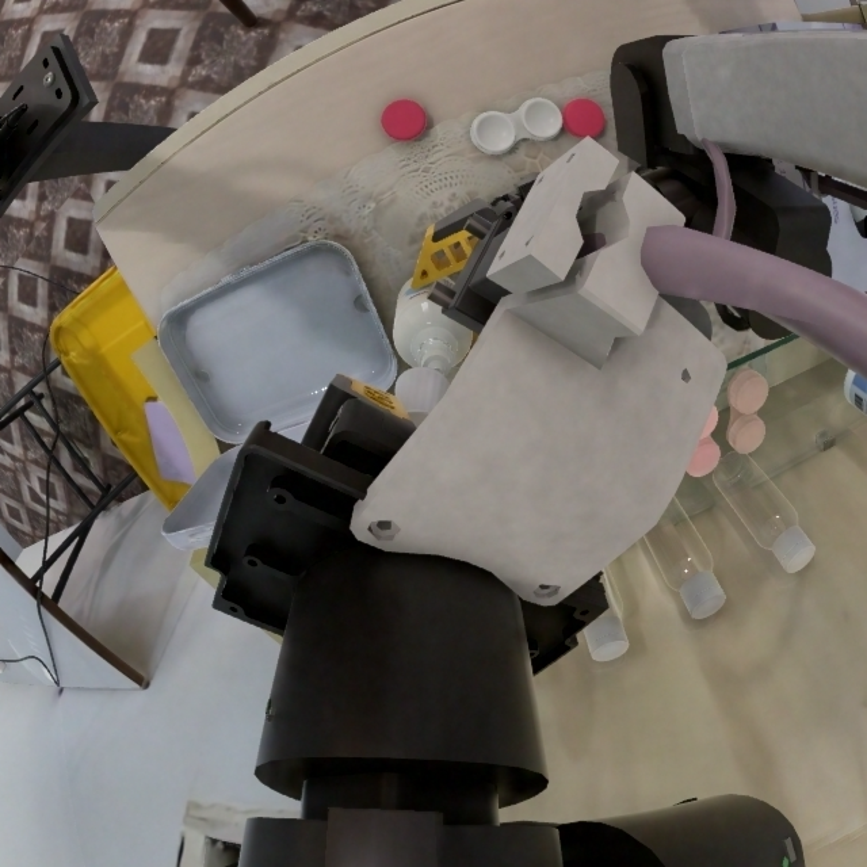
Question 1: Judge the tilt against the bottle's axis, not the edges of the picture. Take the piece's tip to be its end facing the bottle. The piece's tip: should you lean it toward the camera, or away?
away
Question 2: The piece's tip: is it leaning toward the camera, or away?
toward
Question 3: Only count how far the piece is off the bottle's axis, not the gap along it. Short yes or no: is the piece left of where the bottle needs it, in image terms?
Yes
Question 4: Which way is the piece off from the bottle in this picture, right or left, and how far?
Left, 7 mm
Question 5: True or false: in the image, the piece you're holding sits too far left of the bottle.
True
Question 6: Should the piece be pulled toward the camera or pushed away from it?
pulled
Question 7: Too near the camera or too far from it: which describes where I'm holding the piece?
Too far from it.
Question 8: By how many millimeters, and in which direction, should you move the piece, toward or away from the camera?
5 mm toward the camera
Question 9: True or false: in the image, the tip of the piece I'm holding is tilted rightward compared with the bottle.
True
